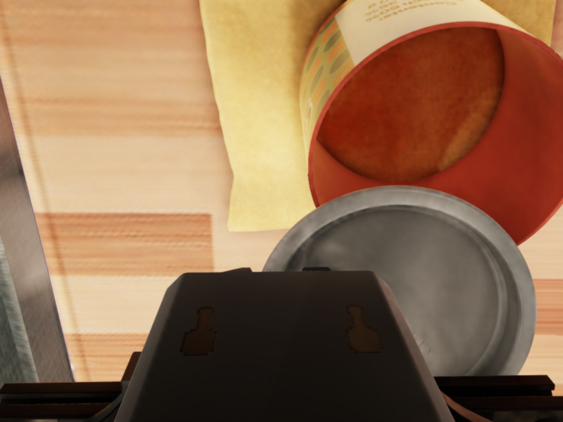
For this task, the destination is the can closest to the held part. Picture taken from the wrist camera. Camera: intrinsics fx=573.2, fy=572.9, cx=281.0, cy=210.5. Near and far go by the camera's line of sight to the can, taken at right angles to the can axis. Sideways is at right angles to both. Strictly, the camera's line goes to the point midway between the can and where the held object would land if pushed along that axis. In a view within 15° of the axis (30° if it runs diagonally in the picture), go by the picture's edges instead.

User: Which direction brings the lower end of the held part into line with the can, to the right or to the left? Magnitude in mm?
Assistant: 24.6 mm right
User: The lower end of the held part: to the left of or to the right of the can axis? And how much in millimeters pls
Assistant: 24.6 mm left
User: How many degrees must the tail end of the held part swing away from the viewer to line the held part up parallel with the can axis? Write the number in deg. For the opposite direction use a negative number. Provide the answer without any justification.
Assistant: +15
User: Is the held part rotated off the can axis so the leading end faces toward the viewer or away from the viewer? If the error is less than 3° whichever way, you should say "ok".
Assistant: away
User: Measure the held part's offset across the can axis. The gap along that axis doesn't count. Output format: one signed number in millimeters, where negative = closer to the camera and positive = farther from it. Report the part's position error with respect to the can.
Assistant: 27.9
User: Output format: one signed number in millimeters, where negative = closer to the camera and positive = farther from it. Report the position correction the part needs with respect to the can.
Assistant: -27.9
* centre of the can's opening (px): (446, 163)
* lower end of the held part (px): (389, 310)
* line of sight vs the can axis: 31°
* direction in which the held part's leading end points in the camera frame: [0.06, -0.29, 0.96]
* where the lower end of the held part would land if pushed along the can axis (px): (382, 285)
